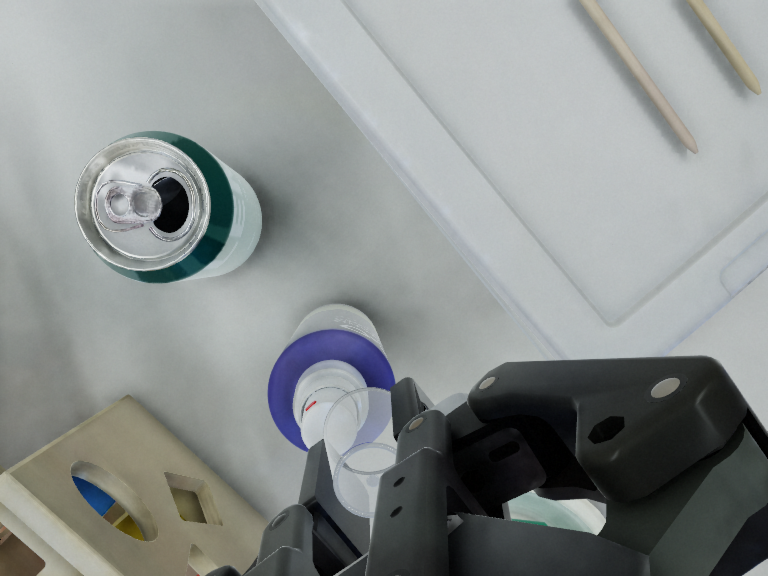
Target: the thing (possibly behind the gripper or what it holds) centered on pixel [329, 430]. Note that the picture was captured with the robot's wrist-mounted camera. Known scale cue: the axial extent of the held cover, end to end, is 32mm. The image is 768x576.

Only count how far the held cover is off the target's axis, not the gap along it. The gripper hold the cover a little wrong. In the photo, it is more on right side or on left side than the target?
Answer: Right side
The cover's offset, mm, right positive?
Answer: 11.9 mm
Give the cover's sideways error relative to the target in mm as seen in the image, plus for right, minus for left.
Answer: +11.9 mm
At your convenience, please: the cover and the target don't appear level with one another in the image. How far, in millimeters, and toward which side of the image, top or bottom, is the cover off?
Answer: Toward the top, 4.6 mm
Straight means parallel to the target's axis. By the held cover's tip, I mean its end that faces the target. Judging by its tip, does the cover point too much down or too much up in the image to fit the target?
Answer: up
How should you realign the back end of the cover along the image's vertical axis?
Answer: Tilt it up
